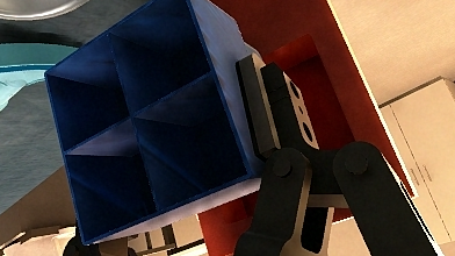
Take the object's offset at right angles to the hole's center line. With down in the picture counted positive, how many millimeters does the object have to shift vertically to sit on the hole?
-7.8 mm
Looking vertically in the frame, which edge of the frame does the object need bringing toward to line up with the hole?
The top edge
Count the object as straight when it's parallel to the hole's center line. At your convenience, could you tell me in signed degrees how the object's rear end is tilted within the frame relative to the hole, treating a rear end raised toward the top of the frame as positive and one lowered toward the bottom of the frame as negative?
-4°
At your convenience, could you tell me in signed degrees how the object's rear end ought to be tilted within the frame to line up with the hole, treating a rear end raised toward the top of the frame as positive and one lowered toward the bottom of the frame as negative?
+4°
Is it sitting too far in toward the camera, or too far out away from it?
Too far out away from it
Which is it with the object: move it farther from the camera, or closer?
Move it closer to the camera, 18.3 mm.
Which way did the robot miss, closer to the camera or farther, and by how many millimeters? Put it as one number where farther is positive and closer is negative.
+18.3 mm
